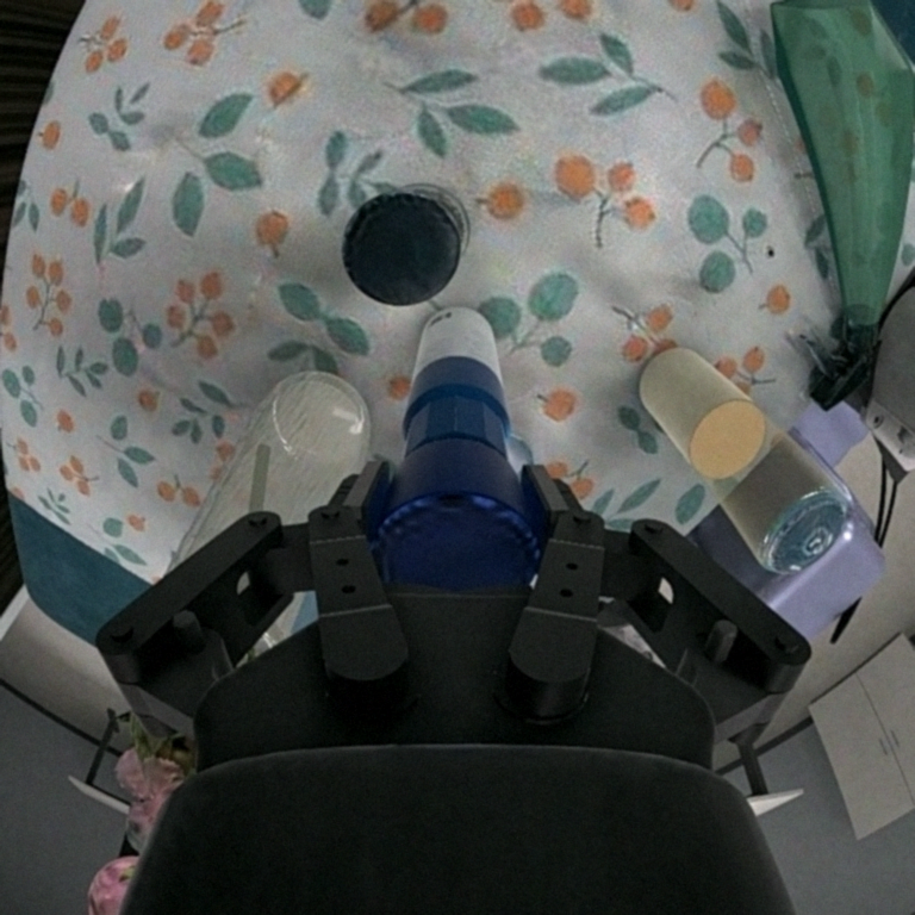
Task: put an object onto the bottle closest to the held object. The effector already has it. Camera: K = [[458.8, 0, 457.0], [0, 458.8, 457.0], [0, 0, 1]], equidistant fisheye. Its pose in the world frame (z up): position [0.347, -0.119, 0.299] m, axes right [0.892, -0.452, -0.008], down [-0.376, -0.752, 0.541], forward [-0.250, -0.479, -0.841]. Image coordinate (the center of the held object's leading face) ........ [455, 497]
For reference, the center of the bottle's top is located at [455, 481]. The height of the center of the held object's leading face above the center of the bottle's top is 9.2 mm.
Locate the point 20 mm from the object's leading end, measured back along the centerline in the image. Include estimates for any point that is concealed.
[454, 533]
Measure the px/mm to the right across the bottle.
2.8
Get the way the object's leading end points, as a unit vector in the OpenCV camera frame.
[0.00, -0.49, 0.87]
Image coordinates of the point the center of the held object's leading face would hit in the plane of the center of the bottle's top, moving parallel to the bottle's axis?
[455, 481]
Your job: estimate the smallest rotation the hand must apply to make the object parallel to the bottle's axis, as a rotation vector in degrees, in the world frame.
[3, -2, 0]
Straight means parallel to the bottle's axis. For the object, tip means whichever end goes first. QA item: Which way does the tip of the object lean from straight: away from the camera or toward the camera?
The tip leans 3° away from the camera.
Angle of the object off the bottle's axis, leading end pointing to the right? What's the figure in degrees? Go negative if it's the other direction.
0
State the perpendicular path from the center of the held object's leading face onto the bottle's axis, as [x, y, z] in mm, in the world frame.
[0.2, 0.3, 0.0]
